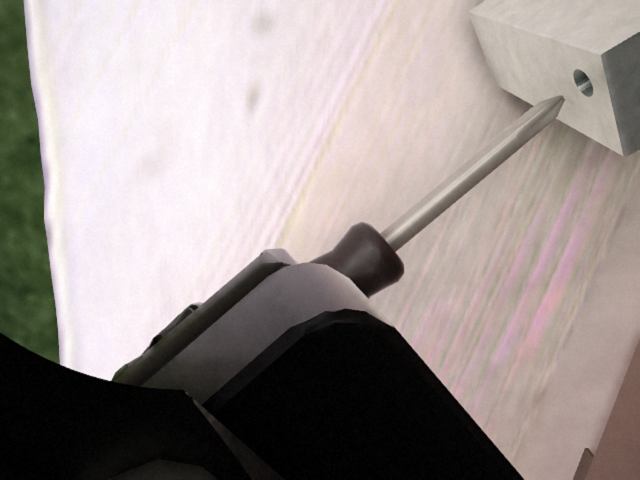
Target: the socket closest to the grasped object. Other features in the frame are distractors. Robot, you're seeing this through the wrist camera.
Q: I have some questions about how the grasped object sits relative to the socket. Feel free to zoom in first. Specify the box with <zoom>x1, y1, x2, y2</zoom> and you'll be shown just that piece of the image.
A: <zoom>420, 0, 640, 220</zoom>
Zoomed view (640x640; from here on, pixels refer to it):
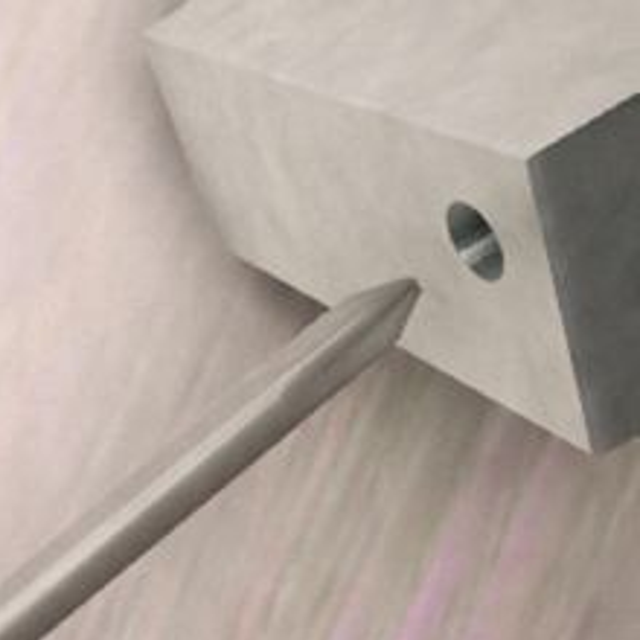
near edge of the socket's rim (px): (493, 230)
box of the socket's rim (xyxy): [446, 201, 504, 281]
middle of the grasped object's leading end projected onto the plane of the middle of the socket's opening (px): (444, 264)
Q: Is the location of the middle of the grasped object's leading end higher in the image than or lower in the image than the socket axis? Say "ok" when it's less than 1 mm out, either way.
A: ok
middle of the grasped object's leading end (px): (416, 281)
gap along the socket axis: 2 mm
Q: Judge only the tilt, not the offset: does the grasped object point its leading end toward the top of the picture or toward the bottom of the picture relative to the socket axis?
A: up
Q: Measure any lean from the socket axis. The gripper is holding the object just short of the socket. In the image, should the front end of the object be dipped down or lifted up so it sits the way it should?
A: down
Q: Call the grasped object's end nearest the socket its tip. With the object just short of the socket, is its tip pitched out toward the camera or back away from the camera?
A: Back away from the camera
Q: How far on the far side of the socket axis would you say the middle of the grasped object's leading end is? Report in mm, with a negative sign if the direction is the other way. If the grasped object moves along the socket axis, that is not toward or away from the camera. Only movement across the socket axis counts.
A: 5
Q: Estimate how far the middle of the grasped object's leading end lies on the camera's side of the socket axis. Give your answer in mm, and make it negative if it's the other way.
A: -5
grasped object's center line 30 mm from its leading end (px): (72, 568)
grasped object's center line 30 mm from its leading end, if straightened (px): (21, 513)
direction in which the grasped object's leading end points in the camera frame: [0.77, -0.64, -0.02]
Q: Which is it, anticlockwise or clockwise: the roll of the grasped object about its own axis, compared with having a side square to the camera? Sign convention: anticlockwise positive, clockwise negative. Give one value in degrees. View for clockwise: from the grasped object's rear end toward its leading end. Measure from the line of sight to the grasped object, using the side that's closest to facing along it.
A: -30
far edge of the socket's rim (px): (457, 252)
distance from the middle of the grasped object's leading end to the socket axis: 5 mm
